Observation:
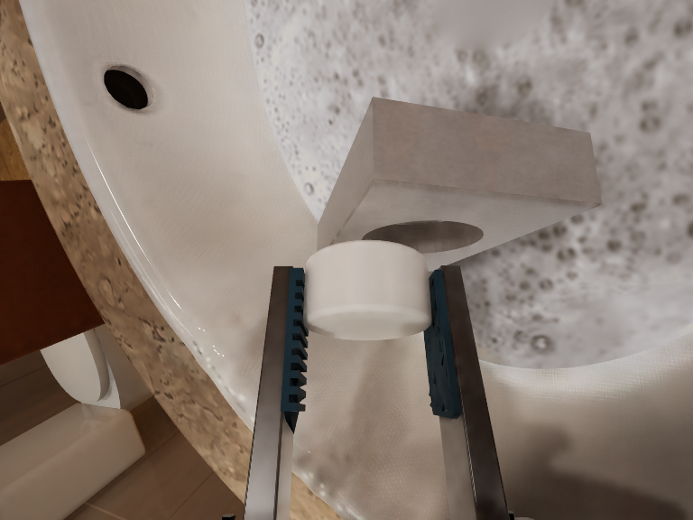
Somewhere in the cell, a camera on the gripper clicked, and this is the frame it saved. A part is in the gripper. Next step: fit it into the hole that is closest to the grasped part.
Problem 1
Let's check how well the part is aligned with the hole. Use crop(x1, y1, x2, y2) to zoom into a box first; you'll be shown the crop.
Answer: crop(200, 110, 610, 520)
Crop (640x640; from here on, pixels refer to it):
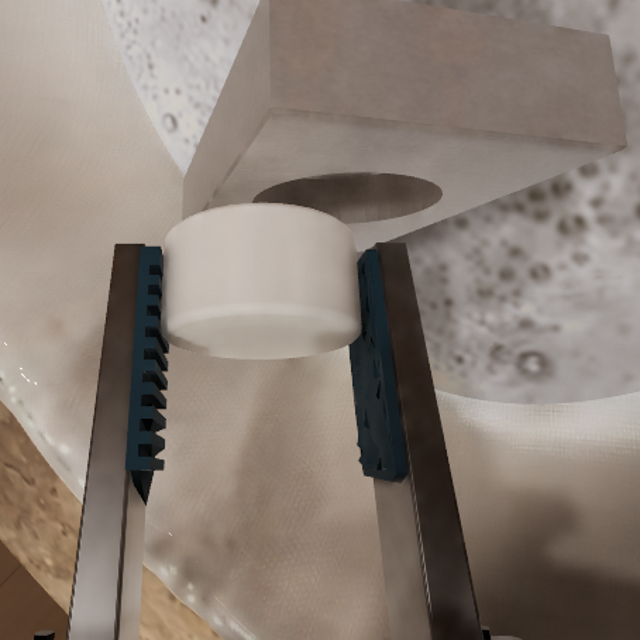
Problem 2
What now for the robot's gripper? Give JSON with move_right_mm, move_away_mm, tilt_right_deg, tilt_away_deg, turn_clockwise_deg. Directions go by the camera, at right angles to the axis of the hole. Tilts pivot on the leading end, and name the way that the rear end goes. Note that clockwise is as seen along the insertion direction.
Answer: {"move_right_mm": 19.0, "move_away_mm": 5.8, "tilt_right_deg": -2, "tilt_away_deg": 13, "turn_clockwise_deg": 0}
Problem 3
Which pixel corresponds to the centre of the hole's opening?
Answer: (343, 202)
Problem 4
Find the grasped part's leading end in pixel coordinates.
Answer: (258, 245)
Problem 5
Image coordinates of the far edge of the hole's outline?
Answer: (338, 224)
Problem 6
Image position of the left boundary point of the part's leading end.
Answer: (166, 249)
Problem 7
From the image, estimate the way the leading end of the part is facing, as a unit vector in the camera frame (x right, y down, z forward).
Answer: [0.01, -0.90, 0.43]
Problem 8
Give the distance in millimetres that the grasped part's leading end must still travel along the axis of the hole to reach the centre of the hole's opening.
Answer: 10.7 mm
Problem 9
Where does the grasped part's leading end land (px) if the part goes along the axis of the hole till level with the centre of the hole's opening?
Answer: (258, 198)
